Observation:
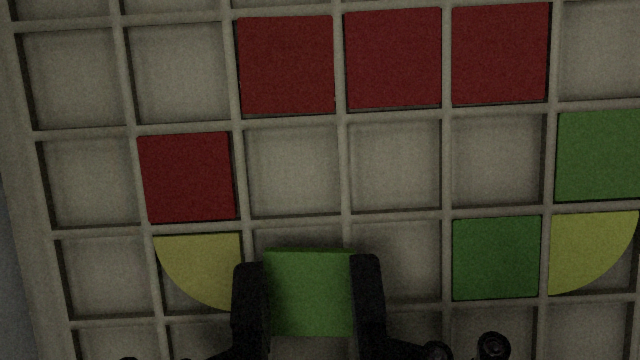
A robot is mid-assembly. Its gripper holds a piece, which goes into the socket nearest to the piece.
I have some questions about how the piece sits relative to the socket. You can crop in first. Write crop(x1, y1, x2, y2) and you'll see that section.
crop(210, 160, 410, 360)
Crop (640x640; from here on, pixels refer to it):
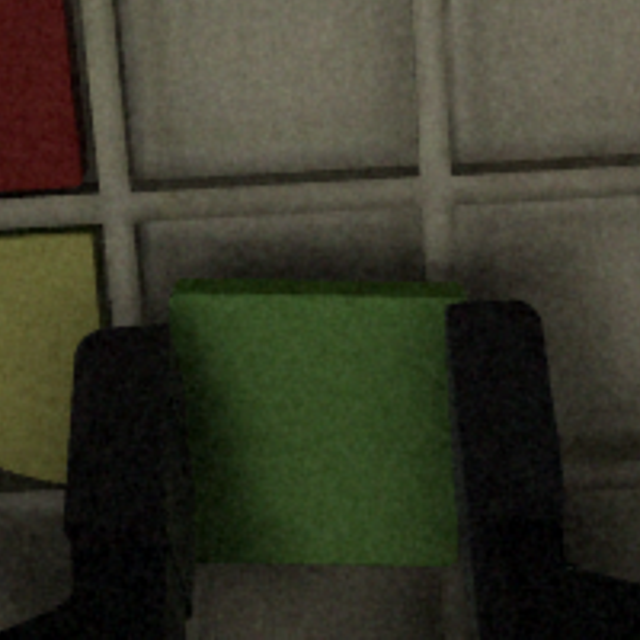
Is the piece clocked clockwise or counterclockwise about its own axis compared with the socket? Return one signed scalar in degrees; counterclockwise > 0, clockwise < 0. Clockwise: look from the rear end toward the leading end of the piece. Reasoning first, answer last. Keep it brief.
Across its leading end, its midline runs from (173, 412) to (460, 417)
Matched to the socket, that would run from (173, 423) to (460, 406)
So it's rolled about 5° clockwise
Final answer: -5
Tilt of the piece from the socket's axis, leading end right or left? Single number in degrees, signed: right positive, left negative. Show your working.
Leading end at (316, 415)
10 mm back along its center line: (315, 468)
If it were straight, that would be at (314, 468)
The difference has a component of 1.2 px right
At about 11.93 px/mm, that's 1.2 / 11.93 = 0.1 mm
Its rear end leans asin(0.1 / 10) = 1° that way, so its leading end points left
Final answer: -1
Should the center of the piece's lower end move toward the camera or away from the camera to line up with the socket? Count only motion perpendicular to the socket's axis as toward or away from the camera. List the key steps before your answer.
Leading end at (316, 415), socket at (287, 349)
Gap along the axis ≈ 7.4 mm
Pushed straight in, it lands at (318, 380)
Its miss has a component of 28.8 px away from the camera
Scale that way ≈ 9.9 px/mm
Offset = 28.8 / 9.9 = 2.9 mm
Final answer: Toward
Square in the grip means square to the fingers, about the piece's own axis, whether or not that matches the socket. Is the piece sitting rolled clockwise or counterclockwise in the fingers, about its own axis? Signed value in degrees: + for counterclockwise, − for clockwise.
-6
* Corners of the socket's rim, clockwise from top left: (131, 221), (423, 205), (436, 472), (156, 486)
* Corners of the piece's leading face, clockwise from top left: (172, 277), (466, 282), (454, 546), (173, 542)
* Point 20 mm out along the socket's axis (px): (278, 449)
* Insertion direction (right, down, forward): [0.00, -0.24, 0.97]
